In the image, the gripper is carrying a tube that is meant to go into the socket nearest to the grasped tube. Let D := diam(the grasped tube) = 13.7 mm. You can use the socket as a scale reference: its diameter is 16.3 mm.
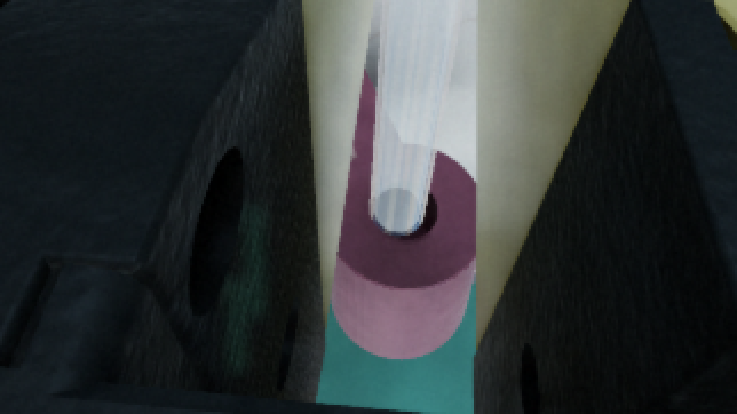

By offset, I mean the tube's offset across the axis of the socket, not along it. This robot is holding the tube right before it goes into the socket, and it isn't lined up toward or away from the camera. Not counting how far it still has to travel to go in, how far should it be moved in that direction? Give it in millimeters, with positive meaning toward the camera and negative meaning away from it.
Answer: -1.5 mm
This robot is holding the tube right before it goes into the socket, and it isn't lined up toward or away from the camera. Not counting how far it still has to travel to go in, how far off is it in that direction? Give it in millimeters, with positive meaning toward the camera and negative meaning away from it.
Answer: +1.5 mm
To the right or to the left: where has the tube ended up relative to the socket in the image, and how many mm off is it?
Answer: To the left, 2.1 mm
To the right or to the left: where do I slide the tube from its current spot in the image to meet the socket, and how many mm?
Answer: To the right, 2.1 mm
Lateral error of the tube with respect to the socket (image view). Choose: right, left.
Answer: Left
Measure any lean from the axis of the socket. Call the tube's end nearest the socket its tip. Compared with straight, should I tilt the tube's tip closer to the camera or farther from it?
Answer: Closer to the camera.
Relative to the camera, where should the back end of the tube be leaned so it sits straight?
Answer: Away from the camera
